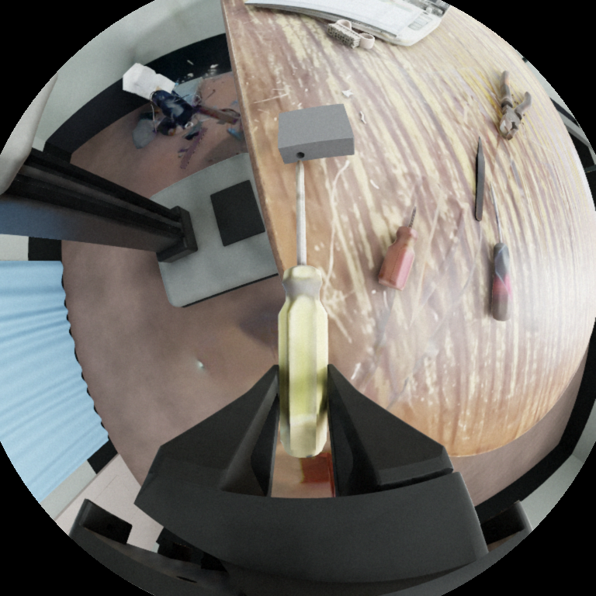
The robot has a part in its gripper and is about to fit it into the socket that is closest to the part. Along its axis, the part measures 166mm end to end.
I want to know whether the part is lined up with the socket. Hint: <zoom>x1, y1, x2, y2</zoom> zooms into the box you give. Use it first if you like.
<zoom>270, 120, 370, 220</zoom>
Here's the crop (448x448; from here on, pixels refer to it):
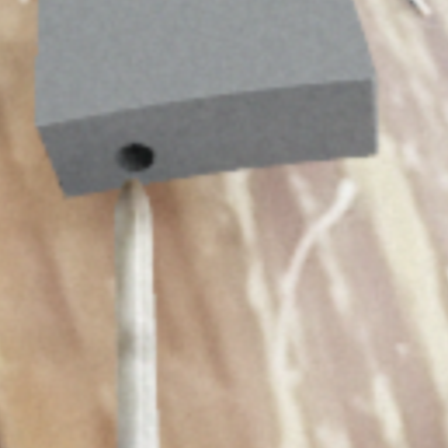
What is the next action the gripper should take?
Tilt the part's back end 4° toward the viewer, pivoting on its leading end. Move the part 0.6 mm to the right and 1.7 mm away from the viewer. Then push it straight in.
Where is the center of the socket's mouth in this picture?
(134, 157)
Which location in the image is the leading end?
(131, 180)
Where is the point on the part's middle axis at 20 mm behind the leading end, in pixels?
(133, 294)
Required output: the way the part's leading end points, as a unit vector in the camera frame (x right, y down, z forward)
[-0.01, -0.99, 0.12]
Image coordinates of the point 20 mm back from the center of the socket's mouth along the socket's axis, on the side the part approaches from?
(140, 258)
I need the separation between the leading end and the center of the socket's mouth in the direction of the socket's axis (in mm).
6.6
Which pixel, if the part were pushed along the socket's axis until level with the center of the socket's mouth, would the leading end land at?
(130, 149)
